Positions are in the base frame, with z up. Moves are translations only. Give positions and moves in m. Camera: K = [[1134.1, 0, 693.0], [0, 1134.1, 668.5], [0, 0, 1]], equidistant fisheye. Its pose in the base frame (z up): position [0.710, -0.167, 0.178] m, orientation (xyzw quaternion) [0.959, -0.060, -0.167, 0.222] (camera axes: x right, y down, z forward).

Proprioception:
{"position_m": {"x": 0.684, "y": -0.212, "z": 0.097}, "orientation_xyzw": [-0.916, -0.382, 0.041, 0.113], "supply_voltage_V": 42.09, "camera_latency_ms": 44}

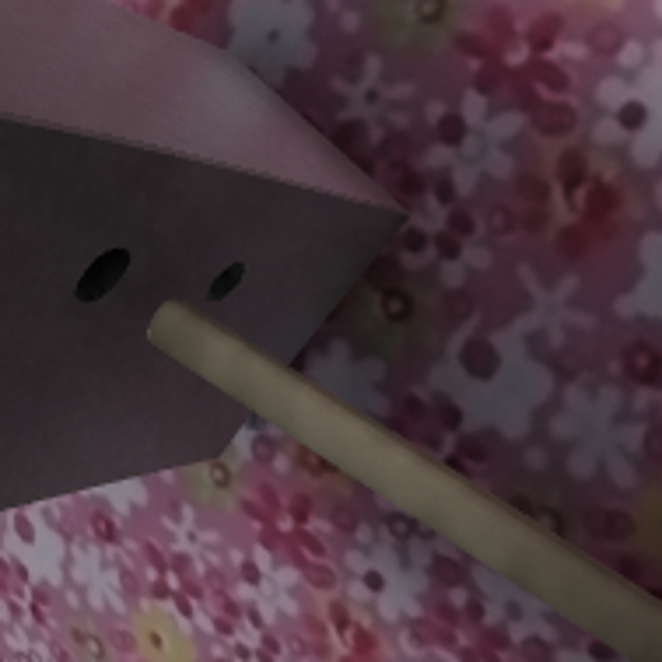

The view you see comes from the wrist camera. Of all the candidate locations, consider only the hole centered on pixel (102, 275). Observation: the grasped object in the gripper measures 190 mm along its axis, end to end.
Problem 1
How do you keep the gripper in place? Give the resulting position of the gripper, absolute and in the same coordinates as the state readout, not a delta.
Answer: {"x": 0.684, "y": -0.212, "z": 0.097}
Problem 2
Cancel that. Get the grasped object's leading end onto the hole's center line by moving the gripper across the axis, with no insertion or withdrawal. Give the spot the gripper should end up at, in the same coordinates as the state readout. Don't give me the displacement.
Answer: {"x": 0.687, "y": -0.210, "z": 0.103}
